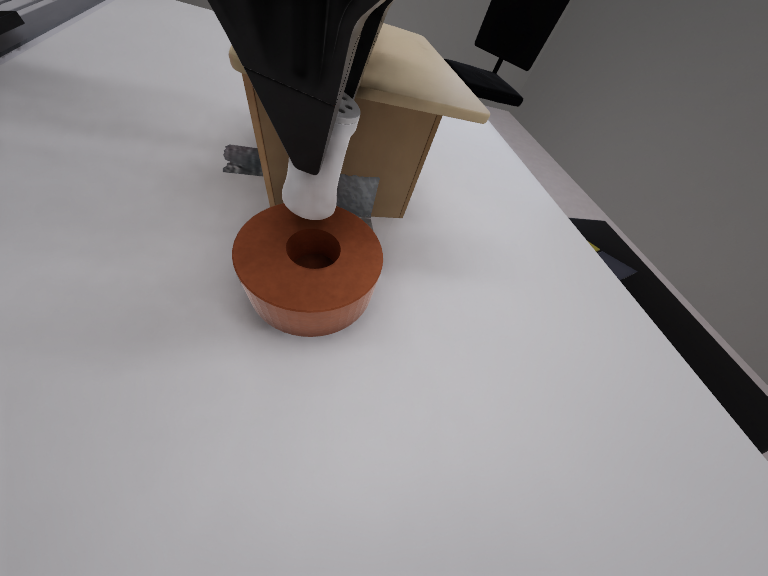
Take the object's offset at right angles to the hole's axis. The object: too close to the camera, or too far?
Too far
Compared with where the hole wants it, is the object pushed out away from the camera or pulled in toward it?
Pushed out
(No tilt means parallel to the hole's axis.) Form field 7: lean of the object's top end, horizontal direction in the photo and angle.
Right, 9°
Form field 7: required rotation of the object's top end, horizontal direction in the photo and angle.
Left, 9°
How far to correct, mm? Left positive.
-1.9 mm
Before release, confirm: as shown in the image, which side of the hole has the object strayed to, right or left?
Left
